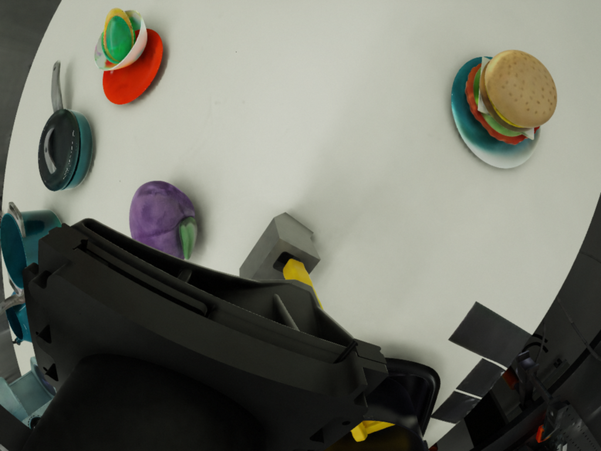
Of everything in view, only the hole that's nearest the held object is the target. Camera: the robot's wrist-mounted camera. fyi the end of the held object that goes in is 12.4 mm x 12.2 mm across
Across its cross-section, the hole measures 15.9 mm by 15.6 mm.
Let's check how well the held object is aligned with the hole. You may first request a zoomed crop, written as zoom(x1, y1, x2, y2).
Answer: zoom(240, 190, 340, 290)
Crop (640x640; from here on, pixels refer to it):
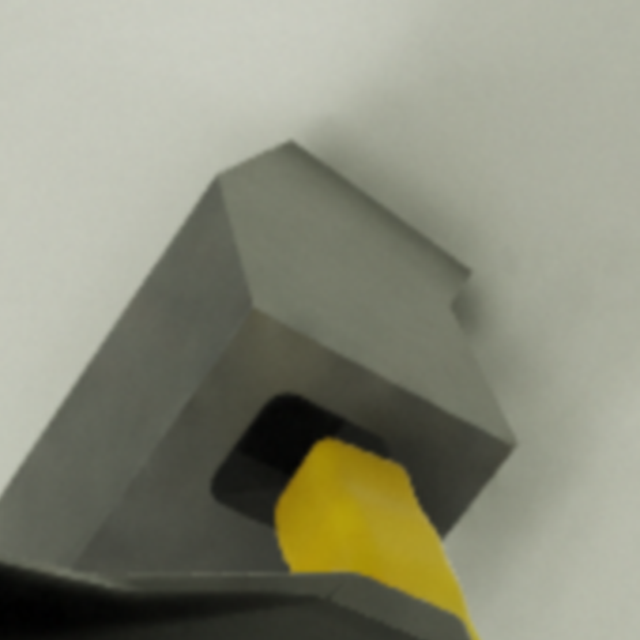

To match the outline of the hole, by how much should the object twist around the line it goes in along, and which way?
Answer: Clockwise, 5.1°.

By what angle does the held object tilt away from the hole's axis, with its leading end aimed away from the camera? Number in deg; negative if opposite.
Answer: -0.5

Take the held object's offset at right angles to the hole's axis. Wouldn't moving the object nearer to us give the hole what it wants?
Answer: Yes

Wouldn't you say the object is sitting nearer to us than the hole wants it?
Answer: No

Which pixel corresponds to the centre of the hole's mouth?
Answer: (299, 470)

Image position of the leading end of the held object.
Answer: (337, 481)

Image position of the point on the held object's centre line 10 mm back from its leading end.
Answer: (355, 533)

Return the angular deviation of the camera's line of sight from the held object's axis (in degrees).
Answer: 34.3

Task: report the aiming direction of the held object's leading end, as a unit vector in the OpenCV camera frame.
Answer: [-0.21, -0.41, 0.89]

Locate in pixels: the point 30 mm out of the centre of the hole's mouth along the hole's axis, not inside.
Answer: (347, 637)

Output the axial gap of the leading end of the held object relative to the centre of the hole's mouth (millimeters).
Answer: 1.8

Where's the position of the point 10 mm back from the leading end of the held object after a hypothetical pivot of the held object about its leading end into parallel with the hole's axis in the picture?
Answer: (353, 533)

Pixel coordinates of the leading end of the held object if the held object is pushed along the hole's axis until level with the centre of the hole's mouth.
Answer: (334, 473)
